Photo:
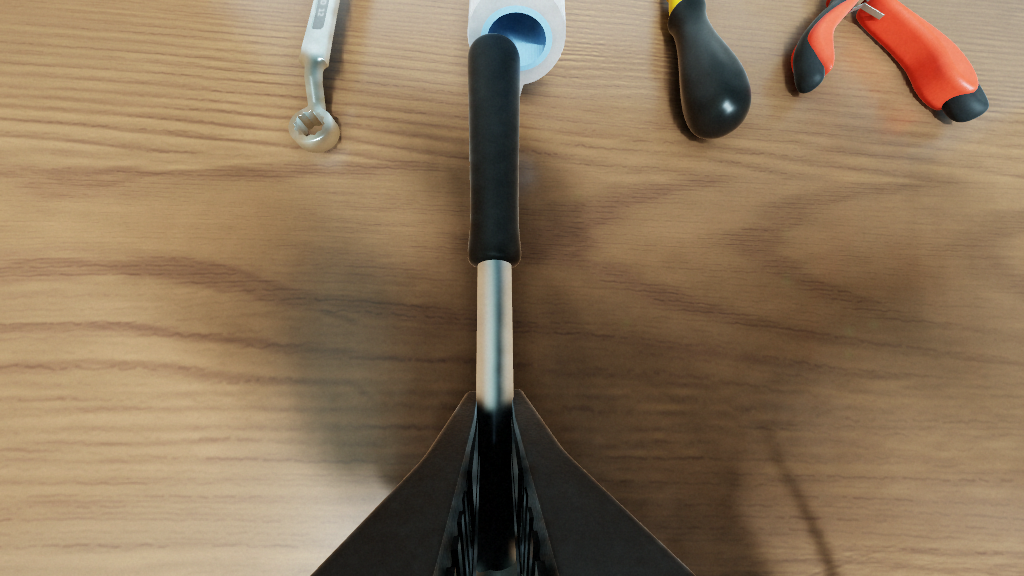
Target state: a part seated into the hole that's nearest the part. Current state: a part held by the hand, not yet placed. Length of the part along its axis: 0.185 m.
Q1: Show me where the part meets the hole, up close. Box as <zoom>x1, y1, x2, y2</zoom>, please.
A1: <zoom>410, 0, 710, 300</zoom>
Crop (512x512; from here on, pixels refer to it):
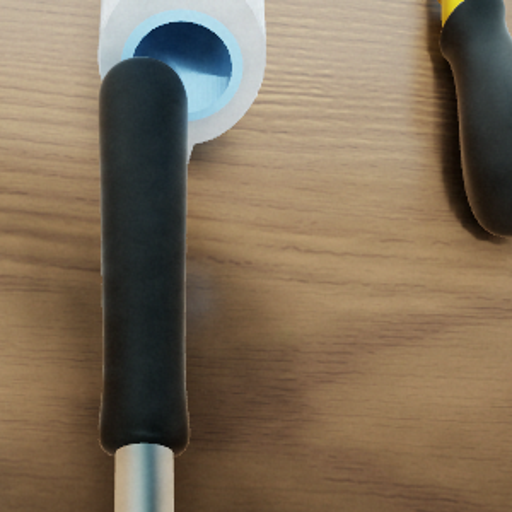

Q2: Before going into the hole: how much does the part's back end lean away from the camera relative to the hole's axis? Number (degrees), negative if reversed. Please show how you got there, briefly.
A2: Leading end at [143, 86]
50 mm back along its center line: [143, 286]
If it were straight, that would be at [137, 284]
The difference has a component of 2.0 px farther from the camera
At about 3.28 px/mm, that's 2.0 / 3.28 = 0.6 mm
Its back end leans asin(0.6 / 50) = 1° that way, so its leading end points closer to the camera
So: 1

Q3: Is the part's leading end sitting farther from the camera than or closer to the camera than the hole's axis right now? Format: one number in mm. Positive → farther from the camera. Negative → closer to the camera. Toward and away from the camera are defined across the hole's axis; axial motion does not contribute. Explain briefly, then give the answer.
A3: Leading end at [143, 86], hole at [181, 70]
Gap along the axis ≈ 0.5 mm
Pushed straight in, it lands at [143, 84]
Its miss has a component of 15.8 px farther from the camera
Scale that way ≈ 4.79 px/mm
Offset = 15.8 / 4.79 = 3.3 mm
So: 3.3

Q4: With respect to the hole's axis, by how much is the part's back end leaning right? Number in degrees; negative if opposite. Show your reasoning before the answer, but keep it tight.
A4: Leading end at [143, 86]
50 mm back along its center line: [143, 286]
If it were straight, that would be at [137, 284]
The difference has a component of 5.3 px right
At about 5.13 px/mm, that's 5.3 / 5.13 = 1.0 mm
Its back end leans asin(1.0 / 50) = 1° that way, so its leading end points left
So: 1

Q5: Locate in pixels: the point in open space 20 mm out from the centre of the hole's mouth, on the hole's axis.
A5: [181, 145]

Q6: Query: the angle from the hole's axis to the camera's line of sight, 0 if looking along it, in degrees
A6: 36°

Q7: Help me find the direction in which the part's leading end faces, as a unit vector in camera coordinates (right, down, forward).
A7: [-0.01, -0.97, 0.24]

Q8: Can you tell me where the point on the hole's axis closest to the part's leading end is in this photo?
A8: [181, 72]
